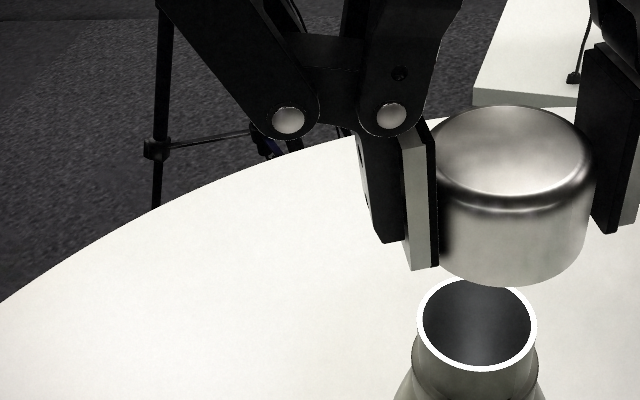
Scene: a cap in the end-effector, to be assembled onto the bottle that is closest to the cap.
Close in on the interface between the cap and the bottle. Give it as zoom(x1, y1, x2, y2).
zoom(250, 10, 640, 400)
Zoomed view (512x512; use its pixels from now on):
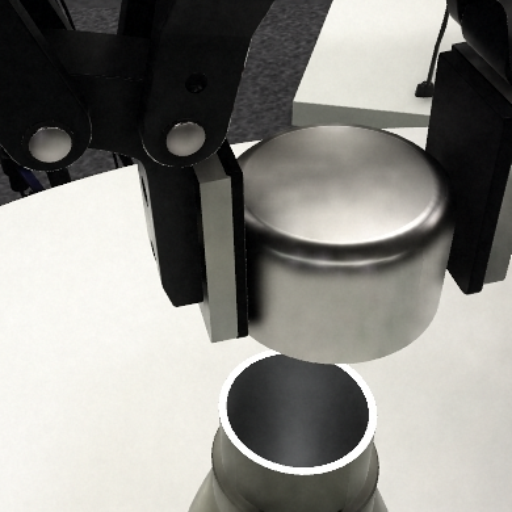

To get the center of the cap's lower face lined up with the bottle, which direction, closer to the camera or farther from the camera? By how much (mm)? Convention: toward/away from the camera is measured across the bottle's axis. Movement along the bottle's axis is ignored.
6.9 mm closer

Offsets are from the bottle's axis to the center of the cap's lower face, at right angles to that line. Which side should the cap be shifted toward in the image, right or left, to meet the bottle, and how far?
Left, 4.2 mm

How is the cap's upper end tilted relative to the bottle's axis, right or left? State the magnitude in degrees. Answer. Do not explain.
1° left

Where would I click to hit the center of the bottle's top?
(296, 406)

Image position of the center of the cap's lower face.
(326, 288)

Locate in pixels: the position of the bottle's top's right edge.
(378, 416)

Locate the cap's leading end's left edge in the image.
(223, 281)

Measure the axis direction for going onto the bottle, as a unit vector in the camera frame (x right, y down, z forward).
[0.13, 0.73, 0.67]

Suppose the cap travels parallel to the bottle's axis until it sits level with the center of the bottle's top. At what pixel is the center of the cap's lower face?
(318, 382)
